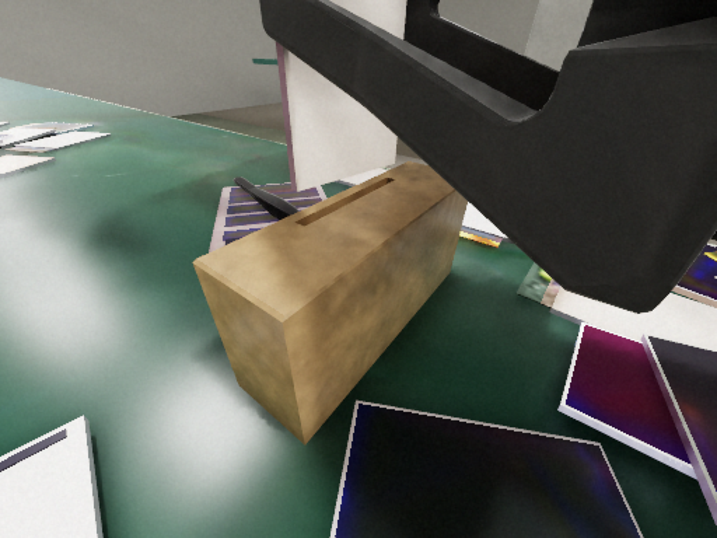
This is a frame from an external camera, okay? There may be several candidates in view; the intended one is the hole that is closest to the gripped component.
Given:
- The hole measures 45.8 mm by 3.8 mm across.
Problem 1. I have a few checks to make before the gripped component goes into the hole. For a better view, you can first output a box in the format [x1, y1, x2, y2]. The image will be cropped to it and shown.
[140, 0, 510, 370]
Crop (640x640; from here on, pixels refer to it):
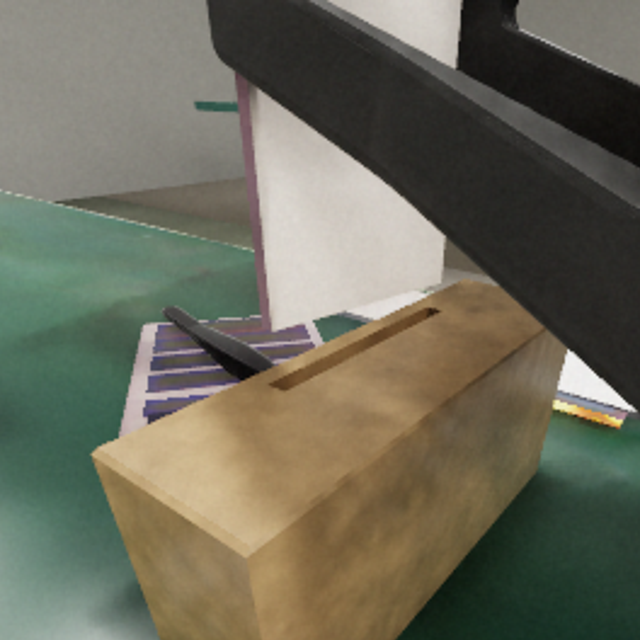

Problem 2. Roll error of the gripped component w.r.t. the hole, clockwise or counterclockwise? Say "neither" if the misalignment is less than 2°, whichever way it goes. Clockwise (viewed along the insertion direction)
Clockwise

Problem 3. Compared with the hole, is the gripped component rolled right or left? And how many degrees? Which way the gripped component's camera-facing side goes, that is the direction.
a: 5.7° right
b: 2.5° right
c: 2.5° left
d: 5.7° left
d

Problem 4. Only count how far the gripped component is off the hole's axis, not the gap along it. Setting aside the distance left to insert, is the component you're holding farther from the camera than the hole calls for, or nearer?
Farther

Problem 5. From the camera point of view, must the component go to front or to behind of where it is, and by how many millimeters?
To front, 7 mm

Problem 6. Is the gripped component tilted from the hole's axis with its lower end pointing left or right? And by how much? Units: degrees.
0.2° left

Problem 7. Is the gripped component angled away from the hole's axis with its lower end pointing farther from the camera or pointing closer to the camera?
Closer

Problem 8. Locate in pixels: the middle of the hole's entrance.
(368, 342)

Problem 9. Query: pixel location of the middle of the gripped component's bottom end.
(363, 303)

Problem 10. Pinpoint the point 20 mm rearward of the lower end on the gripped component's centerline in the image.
(365, 180)

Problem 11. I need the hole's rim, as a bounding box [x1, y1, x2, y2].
[267, 306, 442, 391]

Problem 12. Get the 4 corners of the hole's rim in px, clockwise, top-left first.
(267, 384), (427, 306), (442, 310), (284, 391)

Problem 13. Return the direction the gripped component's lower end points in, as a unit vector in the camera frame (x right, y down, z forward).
[-0.02, 0.84, 0.54]

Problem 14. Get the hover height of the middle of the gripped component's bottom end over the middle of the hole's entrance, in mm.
5

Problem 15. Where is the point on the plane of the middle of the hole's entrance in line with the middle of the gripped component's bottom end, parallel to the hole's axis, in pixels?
(363, 328)

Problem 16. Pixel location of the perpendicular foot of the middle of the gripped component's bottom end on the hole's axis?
(368, 316)

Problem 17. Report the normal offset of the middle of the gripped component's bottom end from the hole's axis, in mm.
7
